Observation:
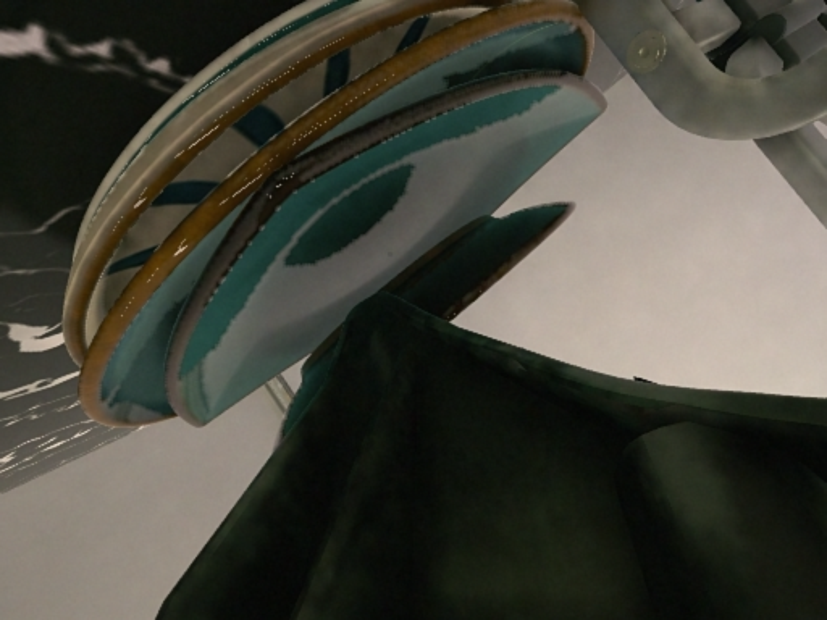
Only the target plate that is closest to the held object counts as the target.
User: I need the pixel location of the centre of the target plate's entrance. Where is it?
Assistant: (403, 248)
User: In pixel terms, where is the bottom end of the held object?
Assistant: (397, 295)
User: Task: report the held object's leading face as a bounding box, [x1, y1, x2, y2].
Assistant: [299, 213, 489, 372]
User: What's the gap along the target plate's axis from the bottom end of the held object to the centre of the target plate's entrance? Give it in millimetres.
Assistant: 14.9 mm
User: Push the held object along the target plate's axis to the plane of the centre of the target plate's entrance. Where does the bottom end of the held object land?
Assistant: (378, 269)
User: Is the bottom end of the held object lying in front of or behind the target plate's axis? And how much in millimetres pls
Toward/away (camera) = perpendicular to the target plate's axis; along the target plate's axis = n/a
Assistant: Unclear from this view: probably between 1.0 mm in front and 14.0 mm behind. A closer look or another angle would help.
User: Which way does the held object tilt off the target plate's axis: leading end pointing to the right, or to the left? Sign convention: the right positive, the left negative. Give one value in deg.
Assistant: -5
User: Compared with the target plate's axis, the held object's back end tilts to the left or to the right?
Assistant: right
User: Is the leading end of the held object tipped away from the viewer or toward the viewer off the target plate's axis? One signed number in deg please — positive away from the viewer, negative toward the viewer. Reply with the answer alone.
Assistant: -1
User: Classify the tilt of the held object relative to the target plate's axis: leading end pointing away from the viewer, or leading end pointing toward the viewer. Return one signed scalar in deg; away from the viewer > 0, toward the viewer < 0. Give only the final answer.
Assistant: -1
